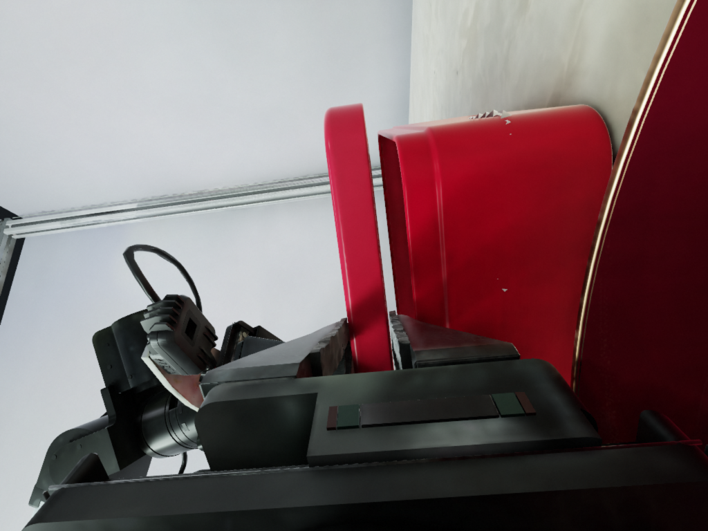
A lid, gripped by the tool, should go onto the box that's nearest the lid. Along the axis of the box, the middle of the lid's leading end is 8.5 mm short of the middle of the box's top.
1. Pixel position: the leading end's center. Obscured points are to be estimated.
[385, 293]
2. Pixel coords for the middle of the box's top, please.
[400, 294]
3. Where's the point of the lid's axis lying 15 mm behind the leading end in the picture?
[360, 296]
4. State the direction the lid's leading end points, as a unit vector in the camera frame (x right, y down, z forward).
[0.99, -0.11, -0.07]
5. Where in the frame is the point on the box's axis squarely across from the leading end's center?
[385, 296]
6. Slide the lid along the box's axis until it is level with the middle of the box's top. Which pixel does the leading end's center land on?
[399, 291]
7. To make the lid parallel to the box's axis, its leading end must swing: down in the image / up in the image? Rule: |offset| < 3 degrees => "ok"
ok
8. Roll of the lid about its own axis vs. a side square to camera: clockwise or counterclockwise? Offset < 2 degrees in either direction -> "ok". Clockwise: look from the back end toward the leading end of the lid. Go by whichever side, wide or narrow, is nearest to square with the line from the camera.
clockwise
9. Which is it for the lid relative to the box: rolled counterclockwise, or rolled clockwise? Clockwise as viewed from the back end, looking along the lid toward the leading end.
counterclockwise
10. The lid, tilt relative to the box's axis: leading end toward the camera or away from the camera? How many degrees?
toward, 0.6 degrees
